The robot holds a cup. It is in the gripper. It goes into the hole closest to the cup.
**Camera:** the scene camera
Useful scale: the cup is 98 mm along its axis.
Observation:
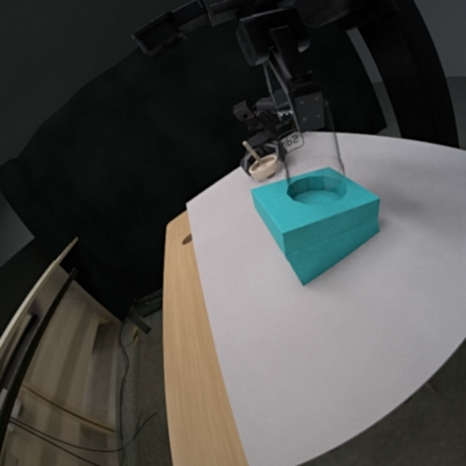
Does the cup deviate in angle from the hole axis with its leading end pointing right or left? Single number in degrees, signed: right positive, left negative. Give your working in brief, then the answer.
Leading end at (316, 178)
50 mm back along its center line: (307, 141)
If it were straight, that would be at (312, 140)
The difference has a component of 5.3 px left
At about 0.83 px/mm, that's 5.3 / 0.83 = 6.4 mm
Its back end leans asin(6.4 / 50) = 7° that way, so its leading end points right
So: 7
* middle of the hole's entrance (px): (317, 188)
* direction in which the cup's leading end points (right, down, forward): [0.37, 0.75, 0.55]
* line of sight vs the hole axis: 63 degrees
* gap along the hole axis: 5.9 mm
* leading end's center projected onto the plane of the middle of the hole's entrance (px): (316, 182)
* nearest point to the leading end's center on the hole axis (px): (316, 184)
